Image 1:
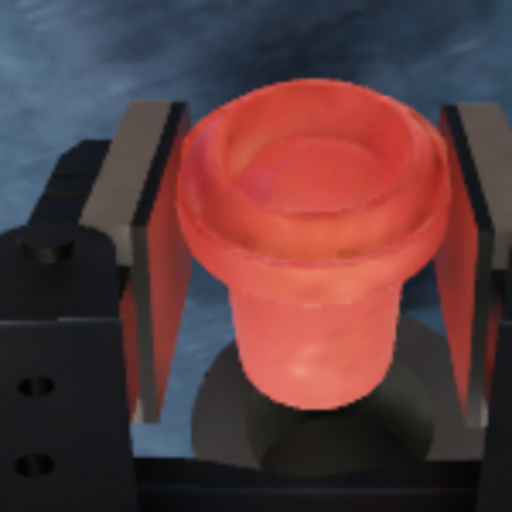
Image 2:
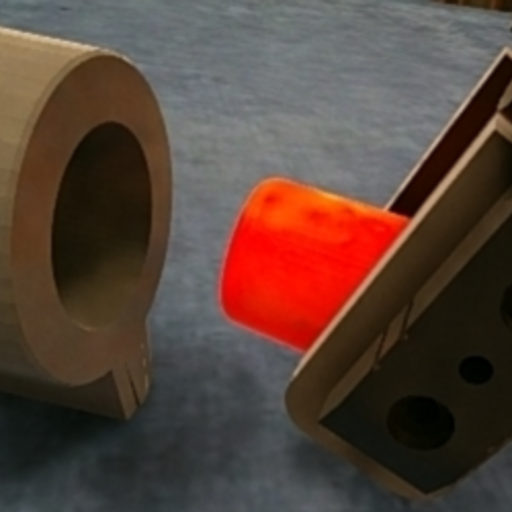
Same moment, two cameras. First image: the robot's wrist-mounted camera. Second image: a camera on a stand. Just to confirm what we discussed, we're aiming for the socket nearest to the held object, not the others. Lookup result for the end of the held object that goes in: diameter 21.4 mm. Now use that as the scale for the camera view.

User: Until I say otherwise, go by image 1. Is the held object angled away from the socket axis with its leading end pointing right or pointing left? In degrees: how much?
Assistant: 0 degrees

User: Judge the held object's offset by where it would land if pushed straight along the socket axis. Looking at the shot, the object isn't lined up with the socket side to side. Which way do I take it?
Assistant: Right

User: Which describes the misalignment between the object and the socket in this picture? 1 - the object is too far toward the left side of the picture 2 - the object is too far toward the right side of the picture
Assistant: 1

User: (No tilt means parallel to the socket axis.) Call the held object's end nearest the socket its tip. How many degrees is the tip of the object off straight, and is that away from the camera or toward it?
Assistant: 9°, toward the camera

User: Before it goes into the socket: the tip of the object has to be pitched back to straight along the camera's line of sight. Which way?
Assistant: Away from the lens
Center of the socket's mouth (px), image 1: x=340, y=421
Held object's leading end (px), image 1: x=316, y=358
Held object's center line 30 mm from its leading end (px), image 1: x=313, y=182
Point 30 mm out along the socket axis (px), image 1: x=341, y=297
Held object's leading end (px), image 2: x=242, y=246
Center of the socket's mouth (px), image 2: x=108, y=230
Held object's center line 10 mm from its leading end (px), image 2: x=315, y=273
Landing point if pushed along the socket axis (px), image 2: x=119, y=219
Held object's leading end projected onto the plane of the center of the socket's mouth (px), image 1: x=317, y=422

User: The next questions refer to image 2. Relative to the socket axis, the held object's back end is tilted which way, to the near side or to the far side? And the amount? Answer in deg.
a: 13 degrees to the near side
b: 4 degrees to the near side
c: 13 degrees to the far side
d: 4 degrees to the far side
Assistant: d

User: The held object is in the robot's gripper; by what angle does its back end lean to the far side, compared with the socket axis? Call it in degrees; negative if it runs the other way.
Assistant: 4
